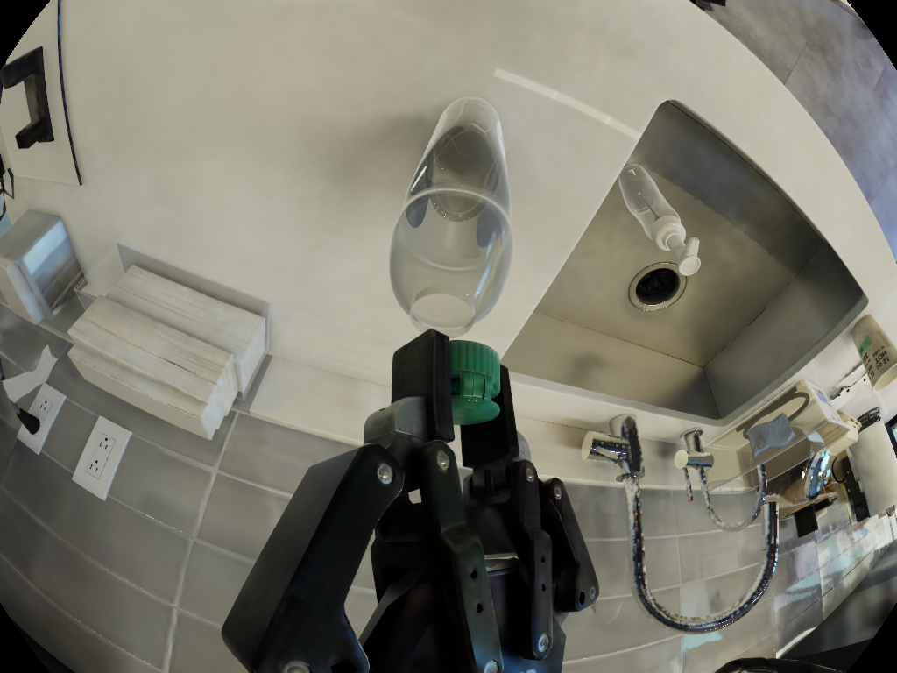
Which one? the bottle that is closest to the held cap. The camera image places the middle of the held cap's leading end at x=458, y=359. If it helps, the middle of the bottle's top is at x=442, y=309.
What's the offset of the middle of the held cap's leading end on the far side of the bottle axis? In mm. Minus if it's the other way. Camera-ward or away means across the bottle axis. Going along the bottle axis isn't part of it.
+10.4
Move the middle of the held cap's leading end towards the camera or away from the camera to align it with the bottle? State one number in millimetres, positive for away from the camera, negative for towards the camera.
-10.4
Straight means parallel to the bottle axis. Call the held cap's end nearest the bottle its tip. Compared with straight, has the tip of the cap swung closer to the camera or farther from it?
closer
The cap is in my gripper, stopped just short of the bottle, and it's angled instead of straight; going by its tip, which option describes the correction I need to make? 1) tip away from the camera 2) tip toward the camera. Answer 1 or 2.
1
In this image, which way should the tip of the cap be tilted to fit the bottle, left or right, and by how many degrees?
Right, 4 degrees
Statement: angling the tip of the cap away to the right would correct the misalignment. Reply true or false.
true
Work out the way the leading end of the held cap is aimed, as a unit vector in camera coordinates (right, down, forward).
[0.02, -0.87, 0.50]
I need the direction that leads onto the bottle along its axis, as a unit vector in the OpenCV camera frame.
[0.09, -0.75, 0.66]
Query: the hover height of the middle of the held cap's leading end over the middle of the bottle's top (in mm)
14.1
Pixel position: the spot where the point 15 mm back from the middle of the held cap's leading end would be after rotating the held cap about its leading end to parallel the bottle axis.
x=455, y=394
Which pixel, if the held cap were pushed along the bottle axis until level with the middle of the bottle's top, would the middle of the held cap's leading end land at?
x=461, y=330
